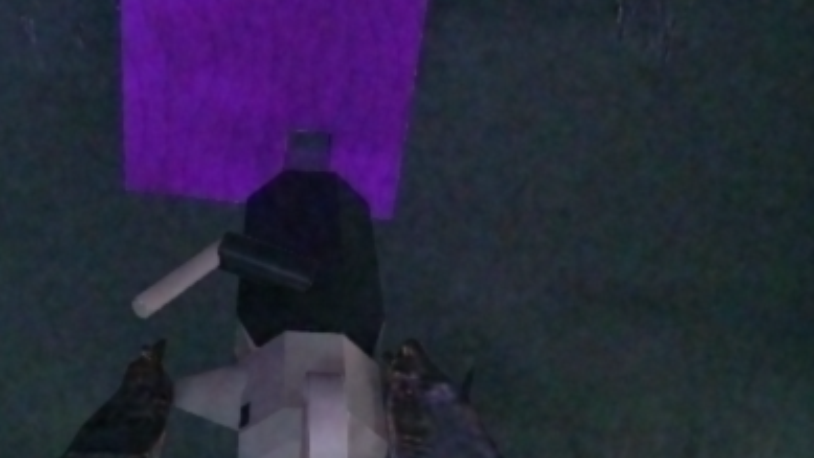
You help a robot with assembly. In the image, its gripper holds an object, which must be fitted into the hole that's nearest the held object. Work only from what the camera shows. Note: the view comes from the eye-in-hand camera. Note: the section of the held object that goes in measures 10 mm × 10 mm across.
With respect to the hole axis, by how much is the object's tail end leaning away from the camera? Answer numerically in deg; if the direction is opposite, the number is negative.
2
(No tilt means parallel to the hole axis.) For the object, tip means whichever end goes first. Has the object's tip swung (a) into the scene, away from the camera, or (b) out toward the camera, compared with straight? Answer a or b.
b
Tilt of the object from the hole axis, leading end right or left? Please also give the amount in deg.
5 deg left
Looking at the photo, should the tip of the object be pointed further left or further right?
It should be pointed further right.
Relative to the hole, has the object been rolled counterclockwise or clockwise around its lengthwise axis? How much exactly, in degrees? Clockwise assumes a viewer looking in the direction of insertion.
1 deg counterclockwise
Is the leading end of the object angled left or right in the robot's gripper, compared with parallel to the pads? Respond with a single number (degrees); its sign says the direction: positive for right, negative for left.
1
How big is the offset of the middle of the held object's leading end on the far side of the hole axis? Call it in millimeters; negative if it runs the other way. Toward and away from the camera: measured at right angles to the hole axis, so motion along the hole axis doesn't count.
-4.6
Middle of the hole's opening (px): (306, 152)
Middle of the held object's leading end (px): (305, 160)
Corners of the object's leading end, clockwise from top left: (289, 145), (323, 146), (320, 174), (287, 173)
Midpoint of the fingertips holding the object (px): (277, 345)
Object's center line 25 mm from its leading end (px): (306, 223)
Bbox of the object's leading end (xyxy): [287, 145, 323, 174]
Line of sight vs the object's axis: 33 deg
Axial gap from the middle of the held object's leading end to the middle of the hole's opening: 12.2 mm
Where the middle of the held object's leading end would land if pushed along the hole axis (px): (308, 136)
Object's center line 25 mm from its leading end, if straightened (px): (297, 218)
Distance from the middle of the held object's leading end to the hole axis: 4.6 mm
